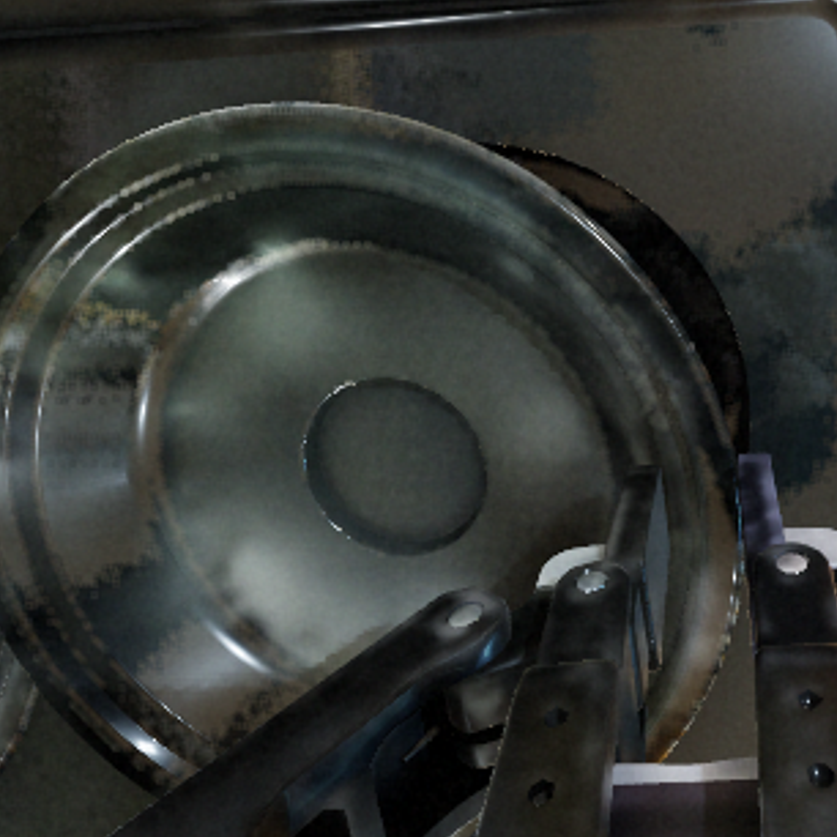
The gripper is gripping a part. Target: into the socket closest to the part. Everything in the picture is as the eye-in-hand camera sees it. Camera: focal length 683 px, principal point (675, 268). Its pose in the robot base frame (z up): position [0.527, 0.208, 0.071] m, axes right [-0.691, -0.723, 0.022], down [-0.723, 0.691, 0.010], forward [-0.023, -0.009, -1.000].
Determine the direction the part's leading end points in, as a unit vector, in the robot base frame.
[0.06, -0.16, -0.98]
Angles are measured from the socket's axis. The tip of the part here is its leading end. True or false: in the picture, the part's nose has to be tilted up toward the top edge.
False
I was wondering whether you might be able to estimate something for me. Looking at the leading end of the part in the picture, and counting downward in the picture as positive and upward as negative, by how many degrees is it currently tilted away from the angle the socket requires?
-9.1°
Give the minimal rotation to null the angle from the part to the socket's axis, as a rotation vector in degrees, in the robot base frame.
[9, 4, 0]
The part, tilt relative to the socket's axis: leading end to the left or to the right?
Right
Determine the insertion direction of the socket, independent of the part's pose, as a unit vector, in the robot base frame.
[0.00, 0.00, -1.00]
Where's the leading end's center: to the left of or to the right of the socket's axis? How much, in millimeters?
Left, 13.9 mm
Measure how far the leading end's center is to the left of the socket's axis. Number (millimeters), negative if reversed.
13.9
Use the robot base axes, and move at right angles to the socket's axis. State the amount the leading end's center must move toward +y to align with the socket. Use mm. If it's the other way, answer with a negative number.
-14.2
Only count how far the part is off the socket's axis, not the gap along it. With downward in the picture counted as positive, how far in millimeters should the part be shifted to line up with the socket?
-5.9 mm
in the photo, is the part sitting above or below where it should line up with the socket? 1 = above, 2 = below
2
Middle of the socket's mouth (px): (470, 423)
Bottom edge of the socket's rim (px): (471, 703)
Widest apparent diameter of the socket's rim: 566 px
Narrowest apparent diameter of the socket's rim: 557 px
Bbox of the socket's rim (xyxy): [187, 142, 749, 702]
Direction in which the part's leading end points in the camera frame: [0.05, -0.17, 0.98]
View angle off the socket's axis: 20.0 degrees
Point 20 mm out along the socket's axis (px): (450, 441)
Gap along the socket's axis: 17.5 mm
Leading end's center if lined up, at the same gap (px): (453, 439)
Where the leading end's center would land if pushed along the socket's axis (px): (424, 443)
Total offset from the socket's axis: 15.1 mm
